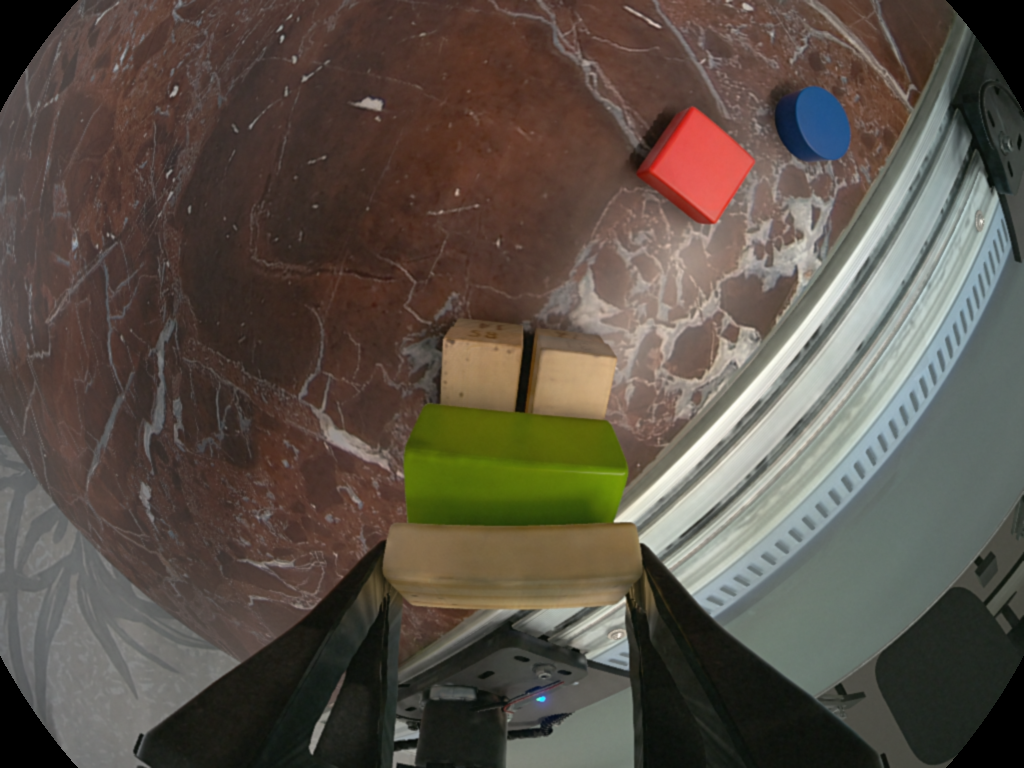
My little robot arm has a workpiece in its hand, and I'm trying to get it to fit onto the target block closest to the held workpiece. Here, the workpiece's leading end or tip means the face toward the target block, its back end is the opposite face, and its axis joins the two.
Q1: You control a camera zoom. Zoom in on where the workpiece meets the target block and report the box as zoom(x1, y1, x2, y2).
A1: zoom(280, 320, 700, 740)
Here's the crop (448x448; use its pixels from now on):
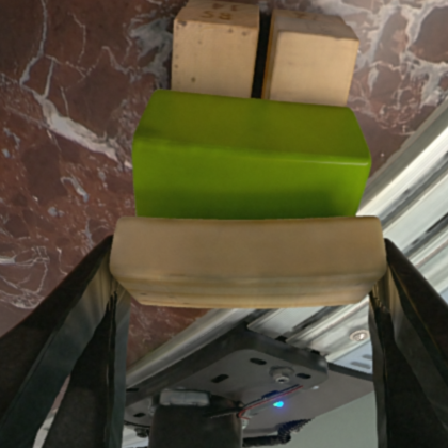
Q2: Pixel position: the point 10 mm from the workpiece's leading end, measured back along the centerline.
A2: [248, 279]
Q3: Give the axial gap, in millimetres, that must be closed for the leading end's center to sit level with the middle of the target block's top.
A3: 9.0 mm
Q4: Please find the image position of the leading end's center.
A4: [248, 241]
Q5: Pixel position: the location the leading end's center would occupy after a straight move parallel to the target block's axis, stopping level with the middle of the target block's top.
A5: [249, 217]
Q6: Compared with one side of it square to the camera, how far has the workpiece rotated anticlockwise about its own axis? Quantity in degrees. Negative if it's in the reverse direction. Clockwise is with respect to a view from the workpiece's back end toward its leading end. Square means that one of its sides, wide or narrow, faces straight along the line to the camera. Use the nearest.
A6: 1
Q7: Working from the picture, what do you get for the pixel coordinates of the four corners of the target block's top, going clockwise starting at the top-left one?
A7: [129, 138], [375, 161], [348, 244], [135, 225]
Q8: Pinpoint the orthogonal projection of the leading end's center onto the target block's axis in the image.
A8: [246, 223]
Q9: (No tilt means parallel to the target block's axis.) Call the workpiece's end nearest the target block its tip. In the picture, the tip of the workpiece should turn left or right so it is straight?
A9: right
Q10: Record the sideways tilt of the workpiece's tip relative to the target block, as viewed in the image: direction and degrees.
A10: Left, 2°
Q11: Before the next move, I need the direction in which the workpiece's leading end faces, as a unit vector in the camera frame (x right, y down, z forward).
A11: [0.01, -0.70, 0.71]
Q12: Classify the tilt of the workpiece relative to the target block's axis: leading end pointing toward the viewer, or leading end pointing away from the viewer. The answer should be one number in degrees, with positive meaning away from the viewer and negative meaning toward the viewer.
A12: -22
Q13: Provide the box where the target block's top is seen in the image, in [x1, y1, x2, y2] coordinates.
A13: [129, 138, 375, 244]
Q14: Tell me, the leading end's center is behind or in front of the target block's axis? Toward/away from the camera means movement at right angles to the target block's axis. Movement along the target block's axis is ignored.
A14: Behind
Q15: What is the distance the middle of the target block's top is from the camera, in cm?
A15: 11.1 cm
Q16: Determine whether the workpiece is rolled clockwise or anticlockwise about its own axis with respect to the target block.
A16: Anticlockwise
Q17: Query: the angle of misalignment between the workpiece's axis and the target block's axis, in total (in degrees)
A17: 22
